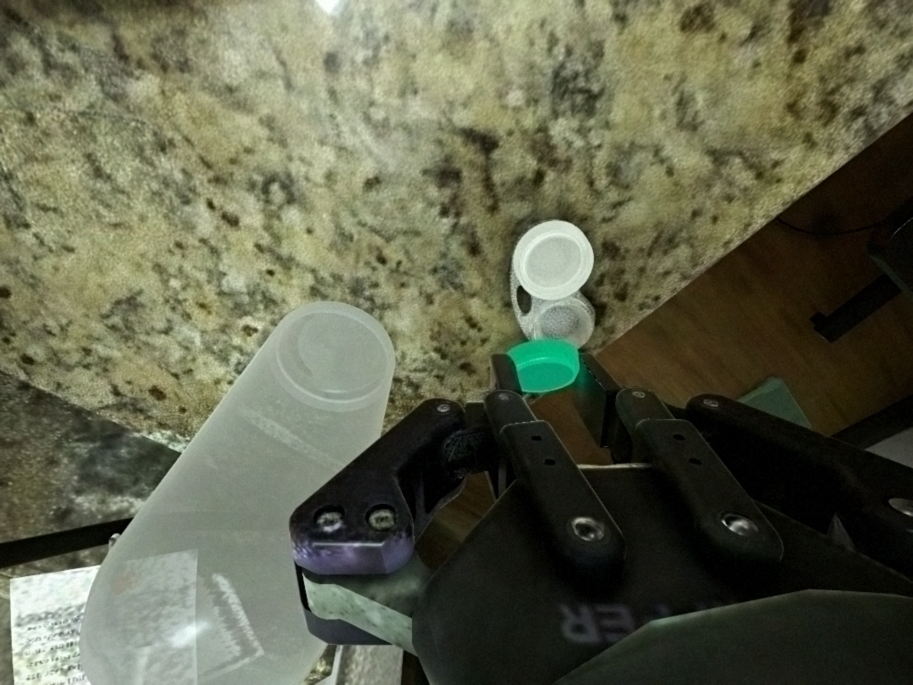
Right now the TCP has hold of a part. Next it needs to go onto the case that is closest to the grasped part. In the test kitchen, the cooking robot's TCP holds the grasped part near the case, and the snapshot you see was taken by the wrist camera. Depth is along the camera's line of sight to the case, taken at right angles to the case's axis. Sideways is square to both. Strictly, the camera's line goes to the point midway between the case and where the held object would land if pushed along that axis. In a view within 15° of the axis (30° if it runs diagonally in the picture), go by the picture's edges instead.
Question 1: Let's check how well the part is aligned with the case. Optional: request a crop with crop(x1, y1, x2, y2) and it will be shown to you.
crop(430, 220, 620, 410)
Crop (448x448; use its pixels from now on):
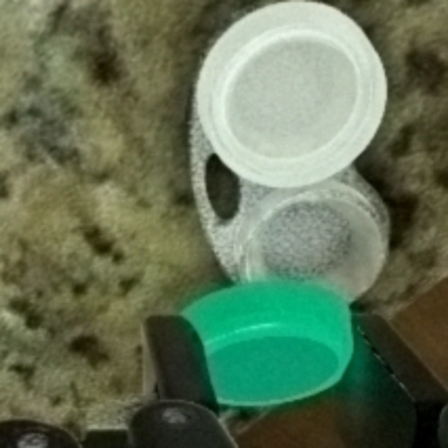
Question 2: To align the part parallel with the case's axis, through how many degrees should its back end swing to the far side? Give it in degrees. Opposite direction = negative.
-24
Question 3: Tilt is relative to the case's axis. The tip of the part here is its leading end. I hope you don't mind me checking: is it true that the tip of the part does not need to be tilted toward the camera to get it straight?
Yes
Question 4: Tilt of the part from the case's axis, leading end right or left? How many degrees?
11° right
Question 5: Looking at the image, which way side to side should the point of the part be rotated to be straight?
Left
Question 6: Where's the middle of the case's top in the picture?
(313, 258)
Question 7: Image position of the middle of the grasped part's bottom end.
(259, 327)
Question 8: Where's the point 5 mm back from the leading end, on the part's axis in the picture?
(263, 352)
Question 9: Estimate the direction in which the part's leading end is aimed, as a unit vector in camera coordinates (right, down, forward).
[-0.02, -0.85, 0.53]
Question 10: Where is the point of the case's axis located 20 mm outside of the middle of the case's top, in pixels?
(342, 317)
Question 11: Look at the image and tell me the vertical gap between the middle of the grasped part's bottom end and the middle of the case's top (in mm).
16
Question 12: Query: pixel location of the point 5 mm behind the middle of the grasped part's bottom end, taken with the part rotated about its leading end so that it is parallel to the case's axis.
(265, 343)
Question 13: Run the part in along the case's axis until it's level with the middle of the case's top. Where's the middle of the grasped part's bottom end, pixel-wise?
(242, 278)
